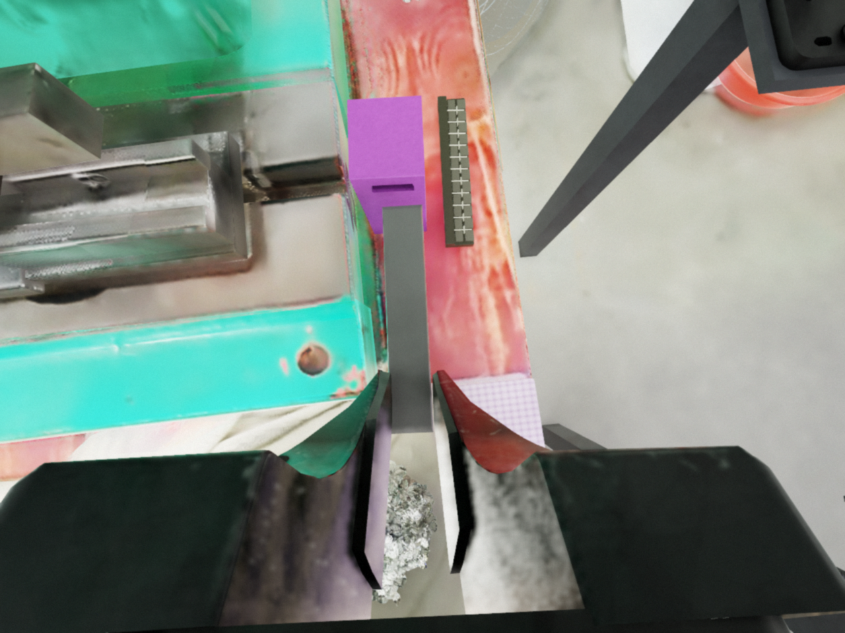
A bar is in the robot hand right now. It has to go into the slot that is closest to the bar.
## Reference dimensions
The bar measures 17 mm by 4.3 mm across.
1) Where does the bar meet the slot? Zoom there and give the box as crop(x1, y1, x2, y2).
crop(220, 130, 510, 420)
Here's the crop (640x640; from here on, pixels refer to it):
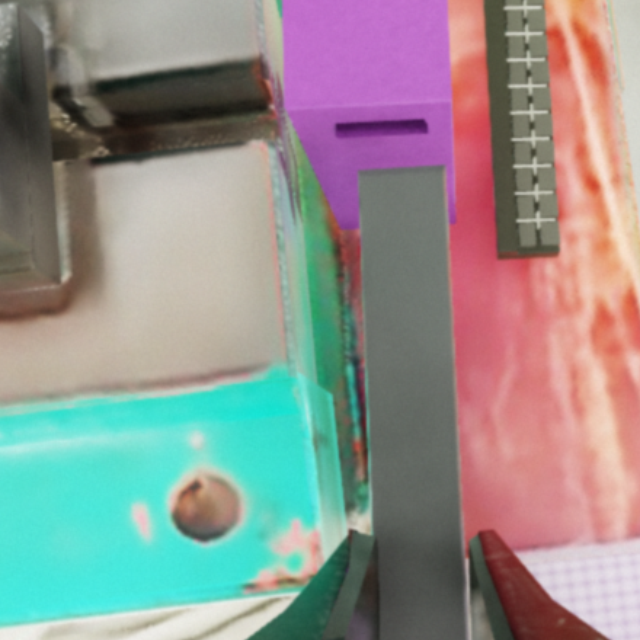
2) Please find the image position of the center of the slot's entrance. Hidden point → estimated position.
[380, 128]
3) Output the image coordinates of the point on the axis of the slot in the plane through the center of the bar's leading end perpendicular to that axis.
[382, 186]
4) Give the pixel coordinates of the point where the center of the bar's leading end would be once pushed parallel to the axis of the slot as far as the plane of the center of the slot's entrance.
[399, 108]
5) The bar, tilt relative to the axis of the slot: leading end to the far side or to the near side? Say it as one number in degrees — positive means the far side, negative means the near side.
+1
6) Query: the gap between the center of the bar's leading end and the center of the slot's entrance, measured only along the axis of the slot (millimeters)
12.4
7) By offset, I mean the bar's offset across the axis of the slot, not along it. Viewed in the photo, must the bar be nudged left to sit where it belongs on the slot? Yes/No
Yes
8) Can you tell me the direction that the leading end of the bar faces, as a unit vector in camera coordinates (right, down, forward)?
[-0.05, -0.99, 0.13]
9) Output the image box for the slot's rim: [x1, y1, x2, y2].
[332, 119, 428, 138]
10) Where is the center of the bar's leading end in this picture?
[402, 169]
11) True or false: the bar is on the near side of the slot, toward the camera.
True
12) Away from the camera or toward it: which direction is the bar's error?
Toward the camera.
